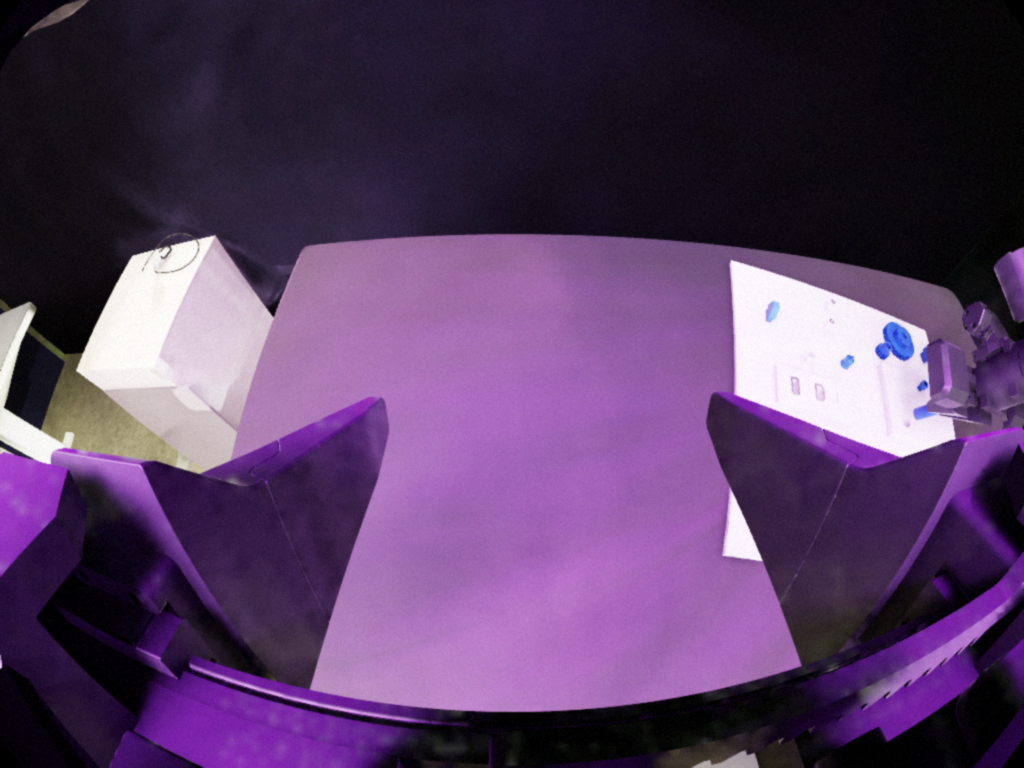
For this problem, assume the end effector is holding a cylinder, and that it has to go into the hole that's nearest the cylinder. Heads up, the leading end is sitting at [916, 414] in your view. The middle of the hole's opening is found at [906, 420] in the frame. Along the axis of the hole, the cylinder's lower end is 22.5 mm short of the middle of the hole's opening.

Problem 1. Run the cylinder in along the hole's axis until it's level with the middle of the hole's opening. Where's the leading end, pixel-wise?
[905, 421]
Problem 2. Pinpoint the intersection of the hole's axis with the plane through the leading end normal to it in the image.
[917, 413]
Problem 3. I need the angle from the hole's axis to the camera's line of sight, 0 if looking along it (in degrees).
53.7
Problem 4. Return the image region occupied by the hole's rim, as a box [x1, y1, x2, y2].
[902, 414, 910, 426]
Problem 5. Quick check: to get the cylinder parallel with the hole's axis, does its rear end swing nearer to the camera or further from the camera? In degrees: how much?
6.2° further
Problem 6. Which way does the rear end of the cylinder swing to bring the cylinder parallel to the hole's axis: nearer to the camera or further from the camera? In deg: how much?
6.2° further
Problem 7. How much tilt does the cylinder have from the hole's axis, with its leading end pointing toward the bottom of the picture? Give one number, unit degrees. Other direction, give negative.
-12.5
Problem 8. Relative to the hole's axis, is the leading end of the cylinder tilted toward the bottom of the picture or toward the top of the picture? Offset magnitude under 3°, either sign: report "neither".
up
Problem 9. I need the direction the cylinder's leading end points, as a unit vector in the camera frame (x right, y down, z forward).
[0.07, 0.24, 0.97]
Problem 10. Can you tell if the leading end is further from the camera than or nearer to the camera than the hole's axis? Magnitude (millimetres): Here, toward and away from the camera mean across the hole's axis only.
Hard to tell from this view: probably between 10.0 mm nearer and 1.0 mm further. I'd look again from closer, or from another side.
